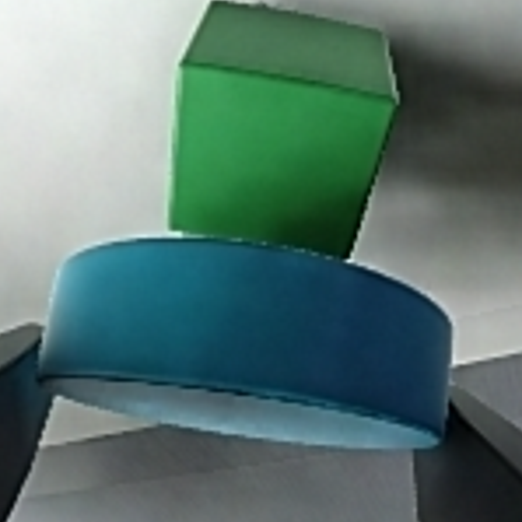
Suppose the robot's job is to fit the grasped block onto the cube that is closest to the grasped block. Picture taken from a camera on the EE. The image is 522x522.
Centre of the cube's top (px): [272, 171]
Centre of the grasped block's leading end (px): [253, 311]
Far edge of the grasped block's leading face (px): [248, 351]
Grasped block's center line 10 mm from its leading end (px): [242, 387]
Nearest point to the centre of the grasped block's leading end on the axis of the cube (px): [264, 228]
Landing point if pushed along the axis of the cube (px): [262, 251]

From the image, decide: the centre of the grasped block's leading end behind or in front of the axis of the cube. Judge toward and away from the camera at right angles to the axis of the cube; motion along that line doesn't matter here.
Behind

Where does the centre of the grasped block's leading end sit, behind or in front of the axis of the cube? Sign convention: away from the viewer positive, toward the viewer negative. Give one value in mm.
14

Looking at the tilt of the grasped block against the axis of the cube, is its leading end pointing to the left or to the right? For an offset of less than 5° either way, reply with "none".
none

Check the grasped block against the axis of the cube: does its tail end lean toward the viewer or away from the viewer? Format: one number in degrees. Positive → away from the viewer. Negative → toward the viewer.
29
